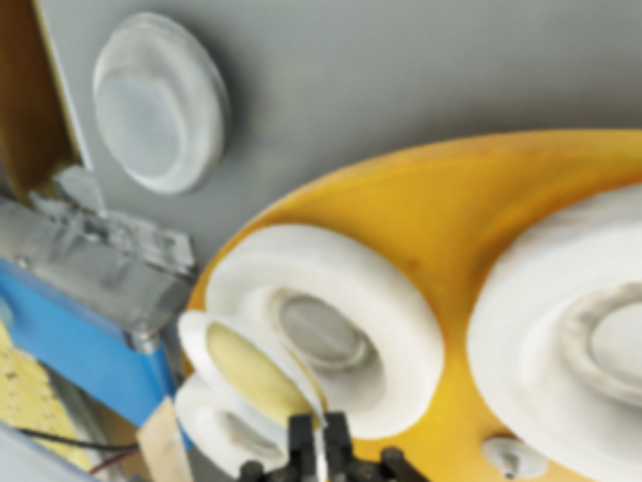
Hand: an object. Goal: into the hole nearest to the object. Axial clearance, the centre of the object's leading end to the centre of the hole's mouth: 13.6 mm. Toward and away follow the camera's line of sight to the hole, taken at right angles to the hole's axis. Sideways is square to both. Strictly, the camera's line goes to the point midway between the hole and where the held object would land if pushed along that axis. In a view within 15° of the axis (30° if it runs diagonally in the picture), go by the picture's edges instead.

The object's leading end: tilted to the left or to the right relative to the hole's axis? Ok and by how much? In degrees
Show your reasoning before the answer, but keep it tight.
Leading end at [272, 362]
10 mm back along its center line: [256, 380]
If it were straight, that would be at [259, 380]
The difference has a component of 2.3 px to the left
At about 2.59 px/mm, that's 2.3 / 2.59 = 0.9 mm
Its rear end leans asin(0.9 / 10) = 5° that way, so its leading end points to the right
Answer: 5 degrees right

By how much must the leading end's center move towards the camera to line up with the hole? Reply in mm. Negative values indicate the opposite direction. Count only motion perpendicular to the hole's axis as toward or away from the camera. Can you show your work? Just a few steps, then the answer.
Leading end at [272, 362], hole at [306, 356]
Gap along the axis ≈ 13.6 mm
Pushed straight in, it lands at [289, 340]
Its miss has a component of 2.3 px nearer to the camera
Scale that way ≈ 1.4 px/mm
Offset = 2.3 / 1.4 = 1.6 mm
Answer: -1.6

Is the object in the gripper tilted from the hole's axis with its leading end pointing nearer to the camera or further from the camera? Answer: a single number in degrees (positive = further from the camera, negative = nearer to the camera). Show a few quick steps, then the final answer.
If it were straight, the object would be seen about 58° from end-on
It's seen about 67° from end-on
Its rear end leans 67 - 58 = 9° further from the camera, so its leading end points nearer to the camera
Answer: -9
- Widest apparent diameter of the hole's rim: 170 px
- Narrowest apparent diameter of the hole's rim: 98 px
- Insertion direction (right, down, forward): [0.50, -0.60, 0.63]
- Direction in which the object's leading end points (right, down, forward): [0.61, -0.62, 0.49]
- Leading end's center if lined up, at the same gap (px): [290, 378]
